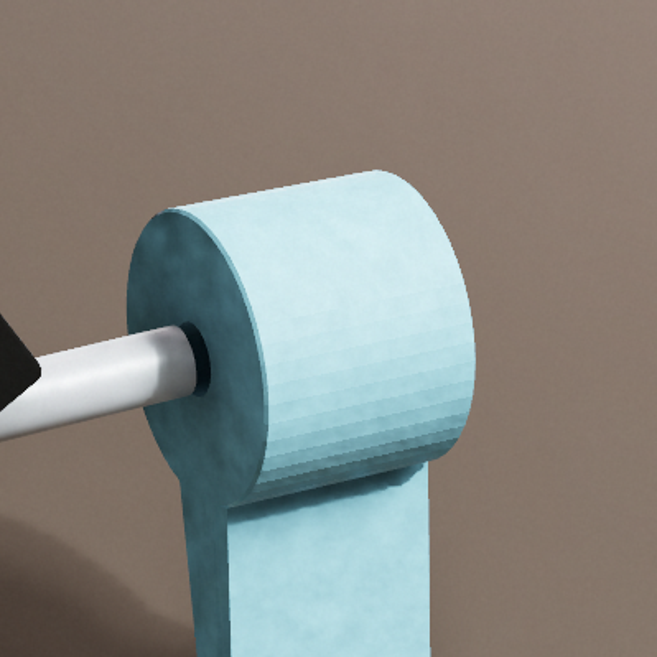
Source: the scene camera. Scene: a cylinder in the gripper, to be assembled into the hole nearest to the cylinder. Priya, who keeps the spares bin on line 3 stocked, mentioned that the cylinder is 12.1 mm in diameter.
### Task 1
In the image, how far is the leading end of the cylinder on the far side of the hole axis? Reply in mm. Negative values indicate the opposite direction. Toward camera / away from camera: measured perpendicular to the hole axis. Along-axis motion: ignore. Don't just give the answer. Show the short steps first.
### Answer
Leading end at (182, 359), hole at (193, 359)
Gap along the axis ≈ 2.1 mm
Pushed straight in, it lands at (193, 357)
Its miss has a component of 1.0 px toward the camera
Scale that way ≈ 2.51 px/mm
Offset = 1.0 / 2.51 = 0.4 mm
Answer: -0.4

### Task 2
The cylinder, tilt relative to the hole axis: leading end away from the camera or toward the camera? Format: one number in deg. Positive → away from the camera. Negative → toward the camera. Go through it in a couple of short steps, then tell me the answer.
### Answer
If it were straight, the cylinder would be seen about 65° from end-on
It's seen about 69° from end-on
Its rear end leans 69 - 65 = 4° away from the camera, so its leading end points toward the camera
Answer: -4

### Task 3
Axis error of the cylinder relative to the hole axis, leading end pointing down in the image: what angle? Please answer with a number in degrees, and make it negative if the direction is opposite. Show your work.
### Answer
Leading end at (182, 359)
20 mm back along its center line: (72, 386)
If it were straight, that would be at (74, 382)
The difference has a component of 3.9 px down in the image
At about 6.04 px/mm, that's 3.9 / 6.04 = 0.6 mm
Its rear end leans asin(0.6 / 20) = 2° that way, so its leading end points up in the image
Answer: -2

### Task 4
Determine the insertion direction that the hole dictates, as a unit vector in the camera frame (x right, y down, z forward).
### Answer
[0.86, -0.17, 0.48]

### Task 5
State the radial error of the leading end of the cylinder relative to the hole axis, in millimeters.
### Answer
0.5 mm
